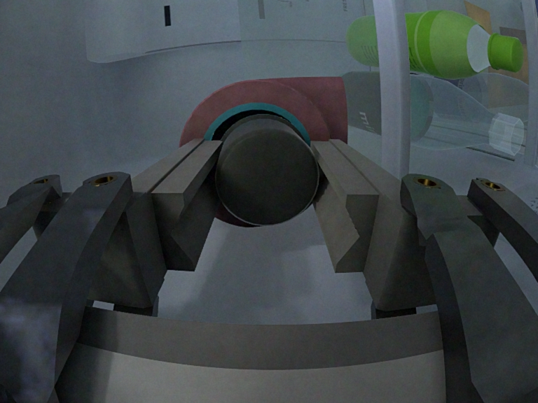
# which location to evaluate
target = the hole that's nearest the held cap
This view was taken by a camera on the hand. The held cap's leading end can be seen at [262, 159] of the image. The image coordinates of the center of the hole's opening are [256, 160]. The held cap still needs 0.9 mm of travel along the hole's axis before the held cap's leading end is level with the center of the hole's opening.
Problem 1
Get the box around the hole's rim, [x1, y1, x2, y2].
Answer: [206, 109, 306, 205]
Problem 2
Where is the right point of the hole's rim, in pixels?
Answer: [306, 151]
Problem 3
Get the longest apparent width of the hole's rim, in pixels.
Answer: 101 px
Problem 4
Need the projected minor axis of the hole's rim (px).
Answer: 96 px
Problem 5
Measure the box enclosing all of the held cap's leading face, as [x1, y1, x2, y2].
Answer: [216, 114, 307, 201]
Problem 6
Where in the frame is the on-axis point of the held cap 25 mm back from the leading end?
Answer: [268, 181]
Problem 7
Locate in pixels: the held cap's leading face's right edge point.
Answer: [307, 152]
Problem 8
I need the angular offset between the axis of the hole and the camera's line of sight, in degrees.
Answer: 17 degrees
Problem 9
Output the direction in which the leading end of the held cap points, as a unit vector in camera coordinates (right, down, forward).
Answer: [-0.09, -0.42, 0.90]
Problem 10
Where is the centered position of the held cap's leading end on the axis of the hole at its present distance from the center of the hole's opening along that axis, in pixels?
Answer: [256, 160]
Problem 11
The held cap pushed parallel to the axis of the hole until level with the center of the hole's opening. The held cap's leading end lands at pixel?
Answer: [262, 159]
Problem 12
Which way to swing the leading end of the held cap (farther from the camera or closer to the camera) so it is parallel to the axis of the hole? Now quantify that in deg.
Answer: 0 degrees
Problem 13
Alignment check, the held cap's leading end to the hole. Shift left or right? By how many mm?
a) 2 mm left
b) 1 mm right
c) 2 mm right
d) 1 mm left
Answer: a
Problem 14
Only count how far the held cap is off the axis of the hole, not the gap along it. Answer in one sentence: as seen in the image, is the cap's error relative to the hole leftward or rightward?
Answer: Its error is rightward.
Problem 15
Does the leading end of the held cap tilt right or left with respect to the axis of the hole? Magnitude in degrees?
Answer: left, 1 degree
